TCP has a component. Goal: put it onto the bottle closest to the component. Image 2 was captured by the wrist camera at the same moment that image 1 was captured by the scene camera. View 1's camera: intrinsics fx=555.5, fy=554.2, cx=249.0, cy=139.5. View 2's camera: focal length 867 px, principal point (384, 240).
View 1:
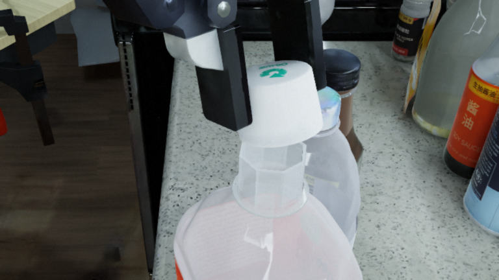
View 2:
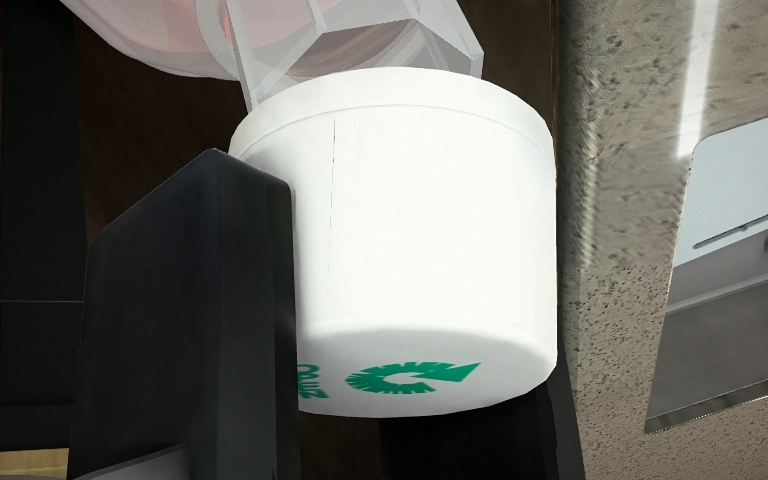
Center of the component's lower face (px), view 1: (280, 129)
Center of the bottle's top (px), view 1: (273, 150)
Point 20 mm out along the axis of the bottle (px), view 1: (276, 110)
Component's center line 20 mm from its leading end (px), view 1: (272, 81)
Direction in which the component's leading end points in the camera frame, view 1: [0.18, 0.90, 0.40]
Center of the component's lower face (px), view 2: (390, 161)
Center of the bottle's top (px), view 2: (370, 109)
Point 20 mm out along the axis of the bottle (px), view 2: (421, 243)
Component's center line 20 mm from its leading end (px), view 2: (394, 347)
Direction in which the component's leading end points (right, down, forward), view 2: [-0.02, -0.91, 0.42]
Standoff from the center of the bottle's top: 10.4 mm
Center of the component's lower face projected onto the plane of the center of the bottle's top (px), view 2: (365, 95)
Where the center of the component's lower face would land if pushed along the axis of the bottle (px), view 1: (279, 150)

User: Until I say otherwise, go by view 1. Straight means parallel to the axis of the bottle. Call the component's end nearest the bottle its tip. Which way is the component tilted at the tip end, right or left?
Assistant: Right

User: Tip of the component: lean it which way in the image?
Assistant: Left

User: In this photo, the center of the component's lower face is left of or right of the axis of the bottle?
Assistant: Right

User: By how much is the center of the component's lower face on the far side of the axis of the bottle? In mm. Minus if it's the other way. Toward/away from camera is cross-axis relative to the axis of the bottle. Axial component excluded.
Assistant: 0.5

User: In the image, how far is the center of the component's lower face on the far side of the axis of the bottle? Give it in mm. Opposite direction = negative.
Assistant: 0.5

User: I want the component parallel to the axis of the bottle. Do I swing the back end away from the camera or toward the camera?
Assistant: Toward

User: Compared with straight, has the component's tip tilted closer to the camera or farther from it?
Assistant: Closer to the camera.

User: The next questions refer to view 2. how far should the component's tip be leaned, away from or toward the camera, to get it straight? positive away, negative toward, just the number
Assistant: +10°
